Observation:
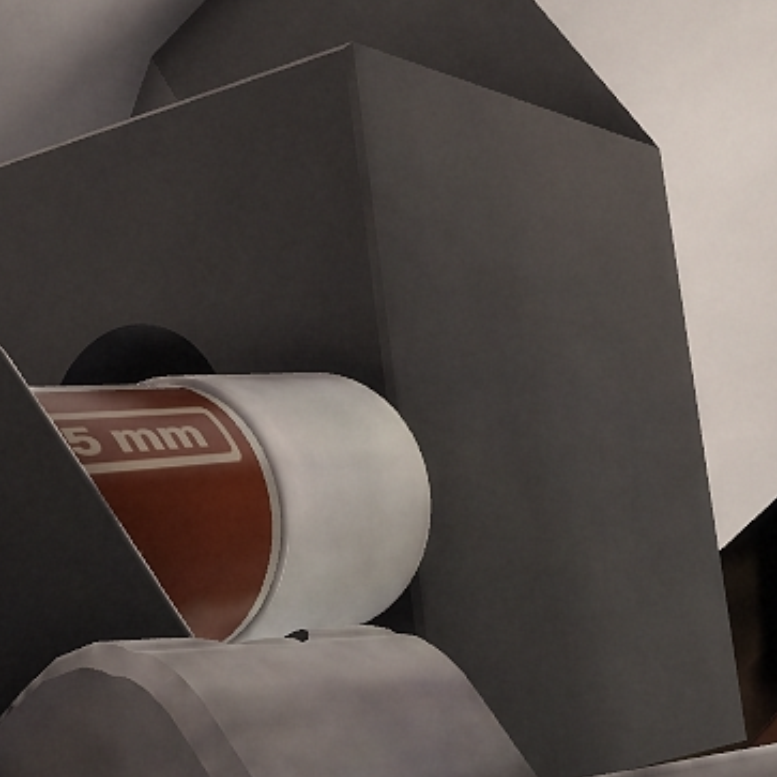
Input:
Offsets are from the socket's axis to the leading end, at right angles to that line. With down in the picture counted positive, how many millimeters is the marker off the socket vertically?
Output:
4 mm
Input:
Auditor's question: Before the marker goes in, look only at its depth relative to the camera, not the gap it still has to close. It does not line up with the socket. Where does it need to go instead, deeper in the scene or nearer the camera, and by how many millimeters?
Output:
Deeper in the scene, 19 mm
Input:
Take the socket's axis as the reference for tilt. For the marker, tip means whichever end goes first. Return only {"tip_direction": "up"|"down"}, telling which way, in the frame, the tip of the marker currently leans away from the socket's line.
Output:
{"tip_direction": "up"}
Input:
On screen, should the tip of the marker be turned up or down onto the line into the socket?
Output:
down
